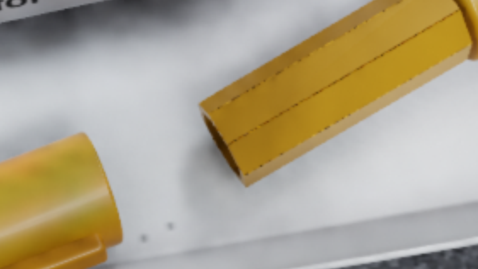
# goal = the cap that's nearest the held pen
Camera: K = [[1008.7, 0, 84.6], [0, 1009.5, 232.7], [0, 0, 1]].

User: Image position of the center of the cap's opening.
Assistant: (103,187)
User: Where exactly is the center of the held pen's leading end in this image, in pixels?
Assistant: (221,145)
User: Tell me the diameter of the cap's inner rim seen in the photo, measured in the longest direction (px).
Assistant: 108 px
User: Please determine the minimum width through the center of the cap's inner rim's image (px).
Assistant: 12 px
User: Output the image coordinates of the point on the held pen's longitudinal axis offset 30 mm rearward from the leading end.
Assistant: (408,36)
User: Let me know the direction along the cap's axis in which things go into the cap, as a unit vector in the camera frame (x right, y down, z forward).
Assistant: [-0.94, 0.34, -0.08]
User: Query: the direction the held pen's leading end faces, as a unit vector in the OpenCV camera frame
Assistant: [-0.86, 0.50, 0.06]
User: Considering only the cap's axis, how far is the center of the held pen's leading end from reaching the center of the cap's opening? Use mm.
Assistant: 18 mm
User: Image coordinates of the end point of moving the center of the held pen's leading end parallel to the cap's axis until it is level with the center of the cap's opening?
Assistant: (100,188)
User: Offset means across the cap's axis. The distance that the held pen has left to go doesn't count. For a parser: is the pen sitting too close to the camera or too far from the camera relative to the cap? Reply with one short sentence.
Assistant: It is too far from the camera.
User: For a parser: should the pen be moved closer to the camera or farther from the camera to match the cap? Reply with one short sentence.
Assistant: It should be moved closer to the camera.
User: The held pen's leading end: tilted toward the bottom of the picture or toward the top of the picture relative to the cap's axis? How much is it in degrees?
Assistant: down, 10.8°
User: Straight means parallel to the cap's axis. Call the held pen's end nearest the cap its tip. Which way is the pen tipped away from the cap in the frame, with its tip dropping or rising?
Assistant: dropping
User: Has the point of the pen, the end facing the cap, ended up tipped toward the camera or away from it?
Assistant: Away from it
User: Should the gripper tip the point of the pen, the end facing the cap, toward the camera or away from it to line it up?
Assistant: Toward the camera
